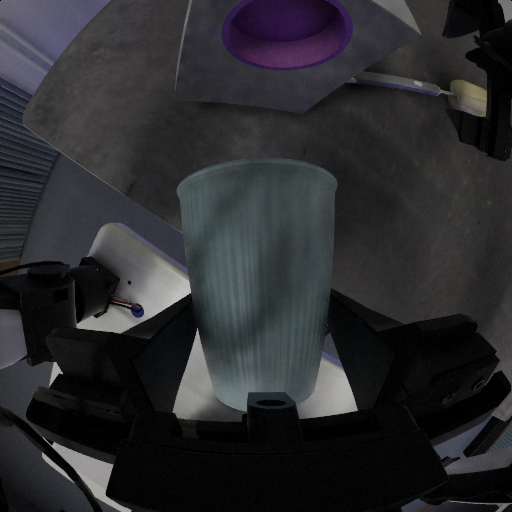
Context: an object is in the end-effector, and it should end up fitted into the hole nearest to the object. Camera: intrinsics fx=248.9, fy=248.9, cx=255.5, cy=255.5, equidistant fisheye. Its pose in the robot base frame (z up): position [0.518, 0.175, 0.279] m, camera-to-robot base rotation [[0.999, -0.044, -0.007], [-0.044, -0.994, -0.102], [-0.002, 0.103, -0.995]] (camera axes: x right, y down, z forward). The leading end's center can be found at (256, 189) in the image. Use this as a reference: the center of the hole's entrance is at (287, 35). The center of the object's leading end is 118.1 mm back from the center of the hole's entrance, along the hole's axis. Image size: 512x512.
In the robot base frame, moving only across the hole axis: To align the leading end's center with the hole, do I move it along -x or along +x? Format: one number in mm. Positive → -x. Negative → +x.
-27
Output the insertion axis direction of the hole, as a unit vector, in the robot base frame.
[0.00, 1.00, 0.00]
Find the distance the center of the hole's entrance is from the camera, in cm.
20.0 cm
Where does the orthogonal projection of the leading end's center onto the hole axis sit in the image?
(303, 191)
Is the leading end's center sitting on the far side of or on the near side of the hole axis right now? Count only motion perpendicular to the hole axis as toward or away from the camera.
near side
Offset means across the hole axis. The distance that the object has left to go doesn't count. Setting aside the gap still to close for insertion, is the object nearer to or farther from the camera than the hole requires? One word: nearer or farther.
nearer
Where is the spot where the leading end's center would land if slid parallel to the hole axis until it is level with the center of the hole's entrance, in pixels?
(248, 26)
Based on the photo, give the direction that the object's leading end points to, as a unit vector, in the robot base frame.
[0.00, 0.99, -0.13]
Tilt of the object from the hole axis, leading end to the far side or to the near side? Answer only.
far side
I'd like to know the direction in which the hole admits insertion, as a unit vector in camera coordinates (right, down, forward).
[-0.04, -0.99, -0.10]
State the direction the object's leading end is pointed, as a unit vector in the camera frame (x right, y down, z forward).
[-0.04, -1.00, 0.03]
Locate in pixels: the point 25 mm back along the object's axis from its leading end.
(258, 236)
